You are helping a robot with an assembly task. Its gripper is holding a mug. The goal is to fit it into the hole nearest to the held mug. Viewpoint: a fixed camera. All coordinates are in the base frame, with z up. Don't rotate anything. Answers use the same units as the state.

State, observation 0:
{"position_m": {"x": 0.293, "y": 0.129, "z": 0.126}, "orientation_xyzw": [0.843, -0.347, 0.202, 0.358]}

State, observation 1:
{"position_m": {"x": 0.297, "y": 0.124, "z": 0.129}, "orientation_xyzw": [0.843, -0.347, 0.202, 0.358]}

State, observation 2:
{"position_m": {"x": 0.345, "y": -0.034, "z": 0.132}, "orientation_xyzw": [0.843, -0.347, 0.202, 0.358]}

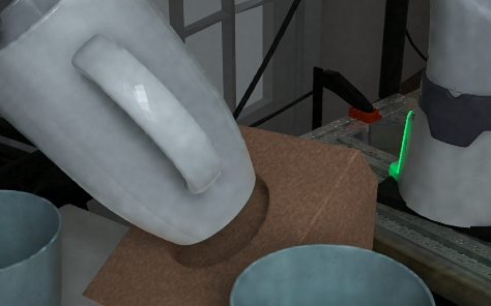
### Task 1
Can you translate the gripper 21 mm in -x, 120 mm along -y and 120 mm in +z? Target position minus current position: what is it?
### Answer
{"x": -0.021, "y": -0.120, "z": 0.120}
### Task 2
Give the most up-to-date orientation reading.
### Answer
[0.843, -0.347, 0.202, 0.358]
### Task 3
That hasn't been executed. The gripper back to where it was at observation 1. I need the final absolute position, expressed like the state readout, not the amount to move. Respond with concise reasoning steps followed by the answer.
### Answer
Now at {"x": 0.345, "y": -0.034, "z": 0.132}
Move by {"x": -0.048, "y": 0.158, "z": -0.003}
x: 0.345 - 0.048 = 0.297
y: -0.034 + 0.158 = 0.124
z: 0.132 - 0.003 = 0.129
So: {"x": 0.297, "y": 0.124, "z": 0.129}
